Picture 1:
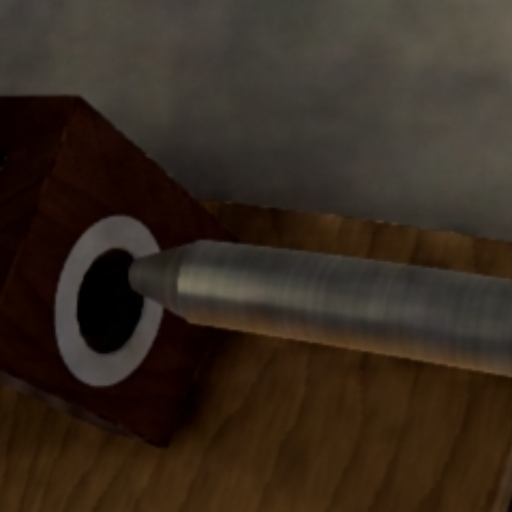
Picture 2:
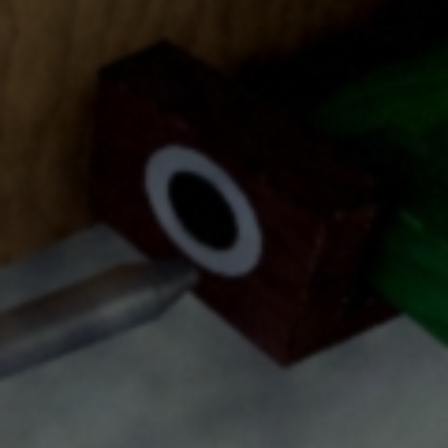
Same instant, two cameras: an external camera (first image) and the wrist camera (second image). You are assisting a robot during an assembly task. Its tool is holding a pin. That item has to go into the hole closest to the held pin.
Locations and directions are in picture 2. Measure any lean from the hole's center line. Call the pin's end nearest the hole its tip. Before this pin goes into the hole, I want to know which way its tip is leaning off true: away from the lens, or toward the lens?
Toward the lens

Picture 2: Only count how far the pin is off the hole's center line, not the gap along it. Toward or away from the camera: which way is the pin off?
Toward the camera

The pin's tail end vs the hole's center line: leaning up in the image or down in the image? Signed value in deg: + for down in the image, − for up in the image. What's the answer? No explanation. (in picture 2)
-3

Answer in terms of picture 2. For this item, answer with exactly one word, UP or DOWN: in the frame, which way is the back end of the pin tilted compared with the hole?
UP
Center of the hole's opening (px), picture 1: (111, 301)
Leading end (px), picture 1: (135, 273)
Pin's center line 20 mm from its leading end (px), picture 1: (304, 296)
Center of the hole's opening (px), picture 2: (201, 210)
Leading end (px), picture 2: (192, 270)
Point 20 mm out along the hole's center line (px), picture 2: (79, 265)
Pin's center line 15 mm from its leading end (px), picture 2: (91, 310)
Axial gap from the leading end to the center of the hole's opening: 7.8 mm
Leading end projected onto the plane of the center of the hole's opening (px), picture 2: (241, 248)
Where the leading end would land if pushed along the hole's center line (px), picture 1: (82, 265)

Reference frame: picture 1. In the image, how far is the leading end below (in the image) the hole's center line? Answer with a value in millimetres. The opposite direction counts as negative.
-3.6

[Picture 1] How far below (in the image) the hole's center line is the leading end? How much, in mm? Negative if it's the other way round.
-3.6
